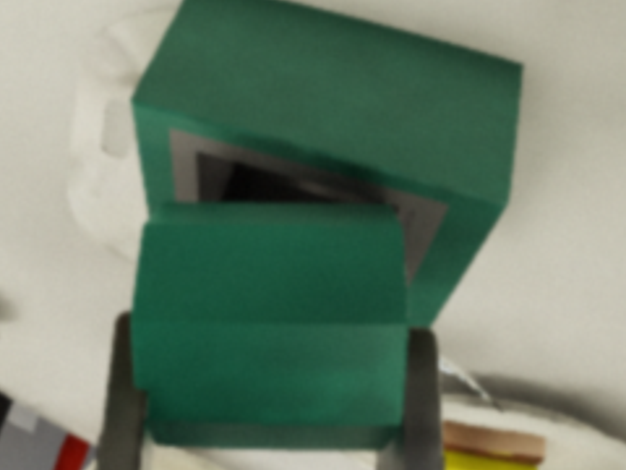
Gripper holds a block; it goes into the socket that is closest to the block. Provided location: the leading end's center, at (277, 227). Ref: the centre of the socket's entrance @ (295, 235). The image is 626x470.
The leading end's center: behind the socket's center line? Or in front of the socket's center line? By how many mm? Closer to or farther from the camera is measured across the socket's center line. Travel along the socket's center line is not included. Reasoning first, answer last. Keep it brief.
Leading end at (277, 227), socket at (295, 235)
Gap along the axis ≈ 5.8 mm
Pushed straight in, it lands at (285, 200)
Its miss has a component of 29.7 px toward the viewer
Scale that way ≈ 2.62 px/mm
Offset = 29.7 / 2.62 = 11.3 mm
Final answer: In front, 11.3 mm
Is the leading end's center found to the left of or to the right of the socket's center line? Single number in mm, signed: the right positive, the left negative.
-3.8
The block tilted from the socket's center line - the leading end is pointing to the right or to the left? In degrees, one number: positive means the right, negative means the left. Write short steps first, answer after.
Leading end at (277, 227)
30 mm back along its center line: (271, 384)
If it were straight, that would be at (226, 377)
The difference has a component of 45.4 px to the right
At about 6.12 px/mm, that's 45.4 / 6.12 = 7.4 mm
Its rear end leans asin(7.4 / 30) = 14° that way, so its leading end points to the left
Final answer: -14
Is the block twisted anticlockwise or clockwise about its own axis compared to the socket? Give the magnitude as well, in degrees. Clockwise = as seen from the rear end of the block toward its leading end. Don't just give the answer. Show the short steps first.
Across its leading end, its midline runs from (168, 225) to (386, 227)
Matched to the socket, that would run from (167, 220) to (385, 232)
So it's rolled about 5° anticlockwise
Final answer: Anticlockwise, 5°
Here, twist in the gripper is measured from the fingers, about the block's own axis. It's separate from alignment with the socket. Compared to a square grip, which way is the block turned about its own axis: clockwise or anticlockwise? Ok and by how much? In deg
Anticlockwise, 7°
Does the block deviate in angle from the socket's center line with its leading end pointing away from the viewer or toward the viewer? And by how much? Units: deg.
Away, 3°
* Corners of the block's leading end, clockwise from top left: (160, 197), (392, 198), (381, 253), (175, 251)
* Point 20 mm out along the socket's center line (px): (266, 324)
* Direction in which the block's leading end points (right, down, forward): [0.05, -0.83, 0.56]
